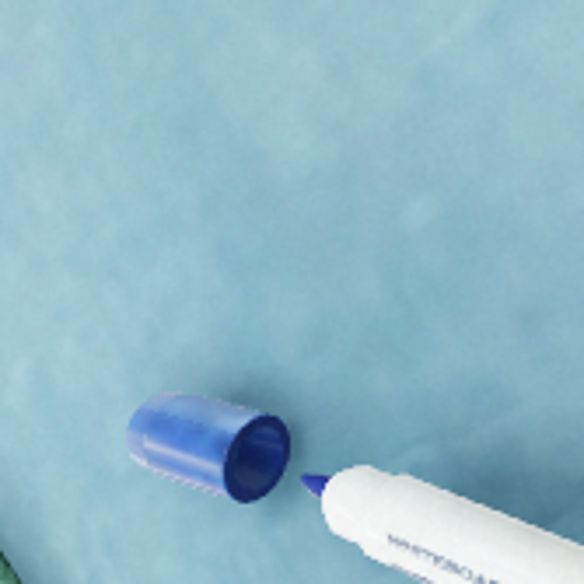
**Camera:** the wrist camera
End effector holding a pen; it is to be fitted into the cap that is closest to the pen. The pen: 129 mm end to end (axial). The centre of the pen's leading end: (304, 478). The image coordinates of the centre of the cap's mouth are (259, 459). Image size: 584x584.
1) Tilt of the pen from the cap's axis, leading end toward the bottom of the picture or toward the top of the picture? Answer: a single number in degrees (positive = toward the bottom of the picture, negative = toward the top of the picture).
-5

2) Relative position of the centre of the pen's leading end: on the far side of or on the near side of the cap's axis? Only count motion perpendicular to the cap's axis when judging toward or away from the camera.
near side

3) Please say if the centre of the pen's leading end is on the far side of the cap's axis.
no
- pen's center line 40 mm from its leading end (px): (482, 556)
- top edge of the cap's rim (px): (271, 427)
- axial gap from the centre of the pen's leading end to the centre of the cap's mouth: 17.4 mm
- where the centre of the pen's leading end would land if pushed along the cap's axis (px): (234, 457)
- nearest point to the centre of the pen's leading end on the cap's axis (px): (326, 478)
